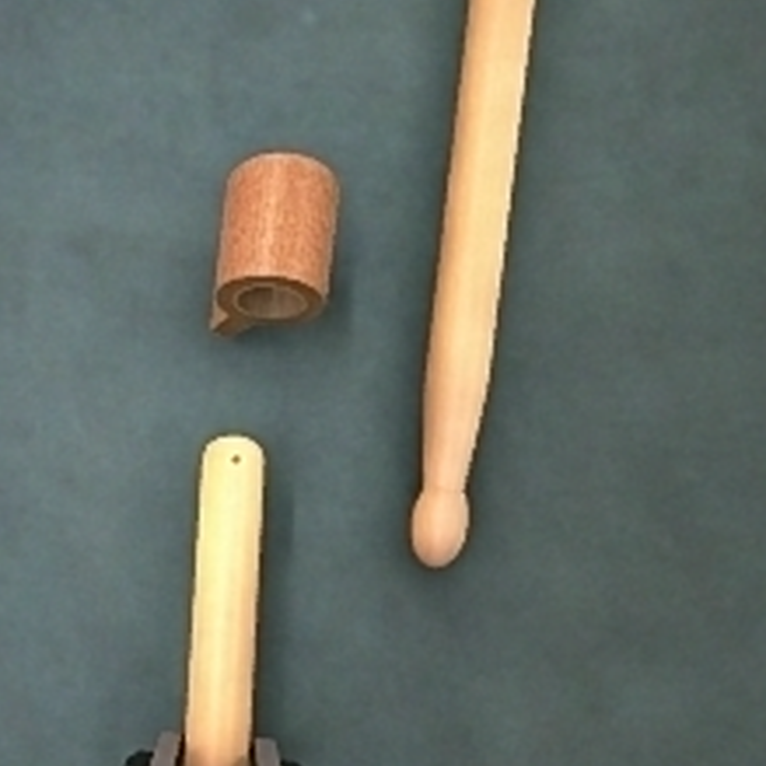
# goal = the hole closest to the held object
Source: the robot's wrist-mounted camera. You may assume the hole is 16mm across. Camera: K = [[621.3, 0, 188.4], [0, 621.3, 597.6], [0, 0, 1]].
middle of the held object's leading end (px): (234, 439)
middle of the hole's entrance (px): (269, 302)
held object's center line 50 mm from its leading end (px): (222, 642)
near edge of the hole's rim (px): (271, 286)
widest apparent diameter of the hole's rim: 66 px
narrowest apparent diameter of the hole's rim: 30 px
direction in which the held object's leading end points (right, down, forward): [0.06, -0.99, 0.08]
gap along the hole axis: 33 mm
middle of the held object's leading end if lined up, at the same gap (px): (253, 439)
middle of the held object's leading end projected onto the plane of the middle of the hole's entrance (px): (250, 304)
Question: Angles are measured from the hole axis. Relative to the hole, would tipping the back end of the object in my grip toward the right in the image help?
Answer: No
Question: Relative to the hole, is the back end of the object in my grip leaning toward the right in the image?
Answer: Yes
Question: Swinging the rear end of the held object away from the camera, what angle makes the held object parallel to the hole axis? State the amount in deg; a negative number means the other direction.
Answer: 6
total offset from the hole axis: 5 mm
